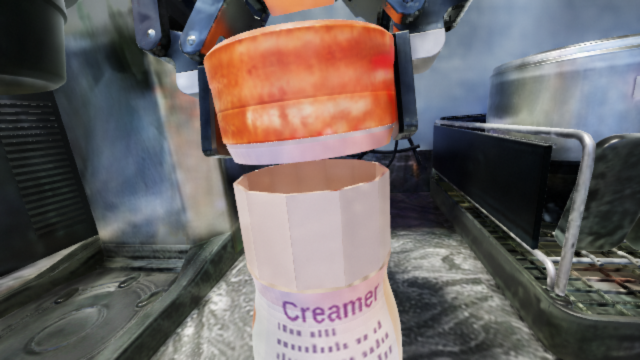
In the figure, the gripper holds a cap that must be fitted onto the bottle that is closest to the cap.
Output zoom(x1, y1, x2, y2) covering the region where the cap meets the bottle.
zoom(180, 0, 510, 330)
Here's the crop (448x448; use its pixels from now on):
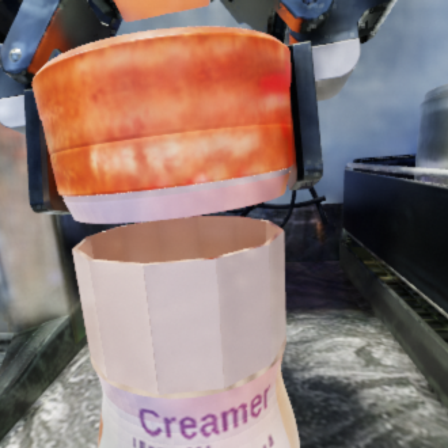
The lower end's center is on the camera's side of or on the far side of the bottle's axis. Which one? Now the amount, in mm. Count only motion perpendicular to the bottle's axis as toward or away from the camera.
3 mm to the far side
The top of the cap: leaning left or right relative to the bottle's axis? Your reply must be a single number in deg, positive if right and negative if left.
-2
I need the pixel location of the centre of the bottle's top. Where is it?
x=178, y=233
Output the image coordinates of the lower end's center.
x=179, y=201
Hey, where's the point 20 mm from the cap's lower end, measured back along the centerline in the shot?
x=171, y=136
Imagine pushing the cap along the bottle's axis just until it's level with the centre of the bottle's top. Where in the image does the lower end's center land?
x=182, y=231
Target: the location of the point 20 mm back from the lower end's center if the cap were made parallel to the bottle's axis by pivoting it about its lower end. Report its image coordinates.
x=173, y=136
